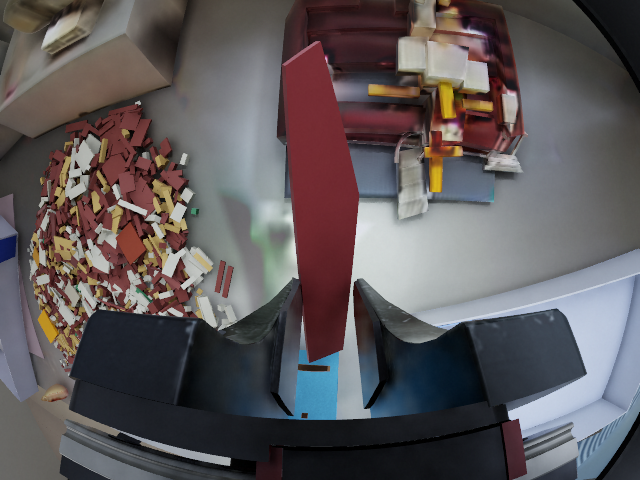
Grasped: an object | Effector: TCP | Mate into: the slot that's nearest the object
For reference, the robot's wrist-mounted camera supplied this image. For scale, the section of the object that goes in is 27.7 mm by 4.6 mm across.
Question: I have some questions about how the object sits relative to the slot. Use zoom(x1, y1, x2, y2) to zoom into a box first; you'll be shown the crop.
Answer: zoom(250, 210, 450, 410)
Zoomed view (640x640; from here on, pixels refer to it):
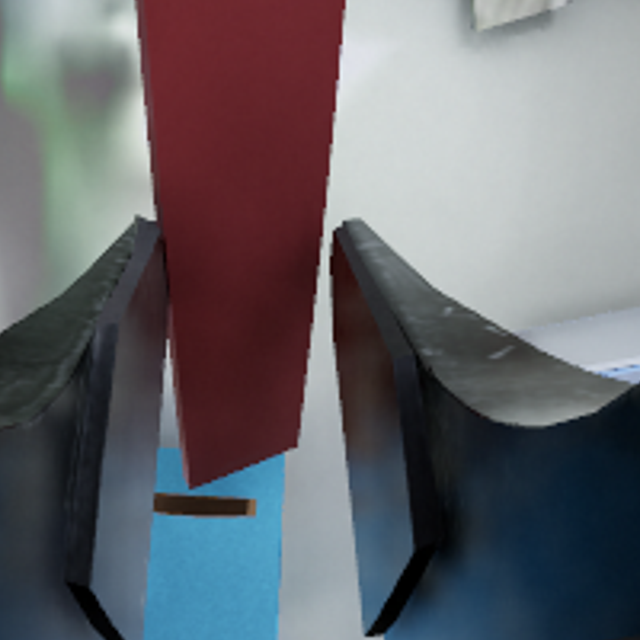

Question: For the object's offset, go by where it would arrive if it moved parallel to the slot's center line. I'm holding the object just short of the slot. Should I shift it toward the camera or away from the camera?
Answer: I should shift it away from the camera.

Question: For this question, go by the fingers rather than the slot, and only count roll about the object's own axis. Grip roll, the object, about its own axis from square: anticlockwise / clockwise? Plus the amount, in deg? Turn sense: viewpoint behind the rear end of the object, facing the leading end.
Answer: anticlockwise, 24 degrees

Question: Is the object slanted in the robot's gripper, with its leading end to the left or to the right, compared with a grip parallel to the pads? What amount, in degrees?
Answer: 0 degrees

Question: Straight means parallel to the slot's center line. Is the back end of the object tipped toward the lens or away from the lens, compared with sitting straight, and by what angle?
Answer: Toward the lens, 7°

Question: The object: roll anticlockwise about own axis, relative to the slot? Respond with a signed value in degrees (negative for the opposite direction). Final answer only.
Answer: 28

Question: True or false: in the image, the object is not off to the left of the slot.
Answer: True

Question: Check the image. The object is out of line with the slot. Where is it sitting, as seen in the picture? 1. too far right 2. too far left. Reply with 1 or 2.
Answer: 1

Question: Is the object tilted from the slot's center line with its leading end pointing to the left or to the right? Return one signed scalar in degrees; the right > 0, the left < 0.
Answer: 1
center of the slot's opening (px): (191, 505)
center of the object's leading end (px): (241, 462)
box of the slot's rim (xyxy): [134, 492, 248, 516]
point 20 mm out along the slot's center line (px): (188, 464)
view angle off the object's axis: 26 degrees
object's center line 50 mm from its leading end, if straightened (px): (242, 320)
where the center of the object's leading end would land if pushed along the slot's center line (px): (240, 520)
